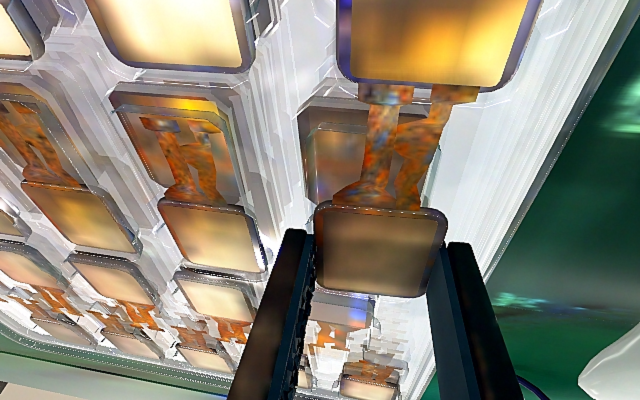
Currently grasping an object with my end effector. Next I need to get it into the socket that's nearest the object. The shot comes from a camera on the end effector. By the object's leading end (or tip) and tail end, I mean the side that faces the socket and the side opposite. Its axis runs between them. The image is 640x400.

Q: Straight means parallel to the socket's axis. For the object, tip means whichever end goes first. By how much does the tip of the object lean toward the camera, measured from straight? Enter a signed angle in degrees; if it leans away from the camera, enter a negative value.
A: -5.0°
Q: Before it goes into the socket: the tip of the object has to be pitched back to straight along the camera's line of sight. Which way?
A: Toward the lens
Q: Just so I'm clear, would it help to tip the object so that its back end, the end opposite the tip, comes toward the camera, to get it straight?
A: No
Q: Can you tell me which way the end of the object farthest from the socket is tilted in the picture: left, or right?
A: Right
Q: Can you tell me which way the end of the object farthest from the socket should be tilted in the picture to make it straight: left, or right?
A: Left
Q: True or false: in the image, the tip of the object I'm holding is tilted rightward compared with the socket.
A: False
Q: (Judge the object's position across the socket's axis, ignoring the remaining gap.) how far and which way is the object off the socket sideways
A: 3.6 mm right
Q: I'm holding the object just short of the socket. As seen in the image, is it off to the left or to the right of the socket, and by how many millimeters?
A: To the right, 3.6 mm
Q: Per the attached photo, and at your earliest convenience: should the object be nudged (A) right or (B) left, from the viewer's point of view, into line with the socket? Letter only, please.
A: B
